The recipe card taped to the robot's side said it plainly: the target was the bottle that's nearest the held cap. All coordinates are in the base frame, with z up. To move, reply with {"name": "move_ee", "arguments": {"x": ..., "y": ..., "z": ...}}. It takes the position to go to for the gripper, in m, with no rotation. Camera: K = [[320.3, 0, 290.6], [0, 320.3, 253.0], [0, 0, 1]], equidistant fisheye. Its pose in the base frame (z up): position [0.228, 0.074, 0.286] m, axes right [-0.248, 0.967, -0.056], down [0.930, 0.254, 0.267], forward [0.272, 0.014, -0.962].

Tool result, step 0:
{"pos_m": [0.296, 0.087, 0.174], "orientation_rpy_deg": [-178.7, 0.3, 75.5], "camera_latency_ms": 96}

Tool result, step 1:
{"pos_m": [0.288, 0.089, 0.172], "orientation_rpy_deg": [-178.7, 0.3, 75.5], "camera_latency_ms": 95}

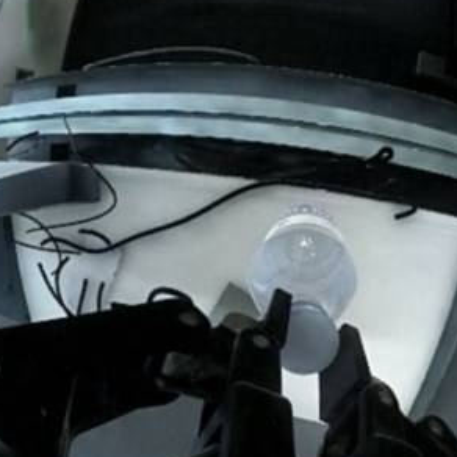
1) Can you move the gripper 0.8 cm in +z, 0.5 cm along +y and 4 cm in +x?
{"name": "move_ee", "arguments": {"x": 0.328, "y": 0.094, "z": 0.180}}

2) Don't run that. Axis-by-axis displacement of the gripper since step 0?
[-0.008, 0.002, -0.002]

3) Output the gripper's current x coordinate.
0.288 m
